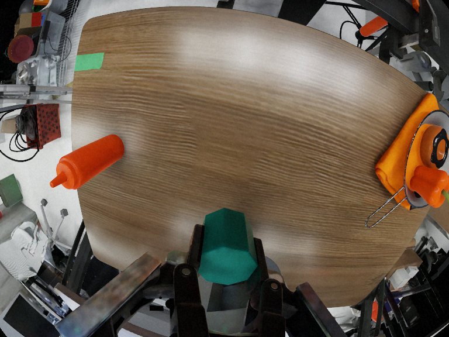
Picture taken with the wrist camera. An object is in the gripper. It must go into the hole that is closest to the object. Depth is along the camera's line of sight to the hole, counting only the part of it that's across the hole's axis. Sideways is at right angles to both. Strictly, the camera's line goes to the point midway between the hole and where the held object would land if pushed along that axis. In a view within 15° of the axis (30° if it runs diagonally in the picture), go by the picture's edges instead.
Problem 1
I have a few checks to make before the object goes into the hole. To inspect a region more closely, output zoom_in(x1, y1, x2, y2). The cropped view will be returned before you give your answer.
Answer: zoom_in(190, 187, 340, 337)
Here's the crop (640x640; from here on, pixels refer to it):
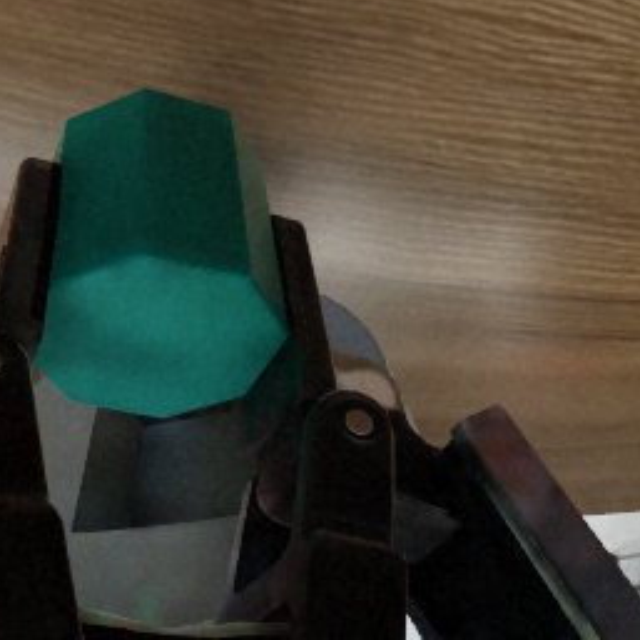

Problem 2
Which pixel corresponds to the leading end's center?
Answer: (200, 316)

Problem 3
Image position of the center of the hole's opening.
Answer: (174, 436)

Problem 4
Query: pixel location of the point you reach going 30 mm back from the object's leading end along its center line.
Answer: (121, 208)

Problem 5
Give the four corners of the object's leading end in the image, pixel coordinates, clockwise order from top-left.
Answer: (153, 254), (239, 223), (259, 392), (153, 422)

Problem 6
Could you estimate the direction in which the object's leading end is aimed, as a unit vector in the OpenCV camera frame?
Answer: [0.45, 0.83, 0.33]

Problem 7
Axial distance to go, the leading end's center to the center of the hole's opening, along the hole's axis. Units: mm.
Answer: 30.9 mm

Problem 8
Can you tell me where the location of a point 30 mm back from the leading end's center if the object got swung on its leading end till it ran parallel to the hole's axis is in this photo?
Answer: (126, 197)

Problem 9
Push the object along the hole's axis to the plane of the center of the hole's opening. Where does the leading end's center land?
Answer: (260, 409)

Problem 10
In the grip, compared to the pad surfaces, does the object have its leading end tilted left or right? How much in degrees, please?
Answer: Right, 44.8°

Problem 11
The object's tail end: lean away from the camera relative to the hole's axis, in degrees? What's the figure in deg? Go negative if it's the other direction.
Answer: -3.4

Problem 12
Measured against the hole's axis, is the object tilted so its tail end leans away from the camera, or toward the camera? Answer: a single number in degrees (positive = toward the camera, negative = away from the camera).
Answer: 3.4

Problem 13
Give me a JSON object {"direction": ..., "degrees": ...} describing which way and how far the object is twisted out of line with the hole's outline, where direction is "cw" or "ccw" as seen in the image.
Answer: {"direction": "ccw", "degrees": 4.5}

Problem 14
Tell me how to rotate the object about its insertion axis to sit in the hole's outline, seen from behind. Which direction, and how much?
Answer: Clockwise, 4.5 degrees

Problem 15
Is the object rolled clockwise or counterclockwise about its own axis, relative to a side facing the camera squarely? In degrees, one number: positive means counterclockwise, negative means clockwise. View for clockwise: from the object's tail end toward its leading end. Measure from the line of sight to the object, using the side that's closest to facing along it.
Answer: -24.5

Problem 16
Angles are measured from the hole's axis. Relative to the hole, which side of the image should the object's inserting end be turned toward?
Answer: Left

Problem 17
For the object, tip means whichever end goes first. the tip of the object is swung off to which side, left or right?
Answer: right
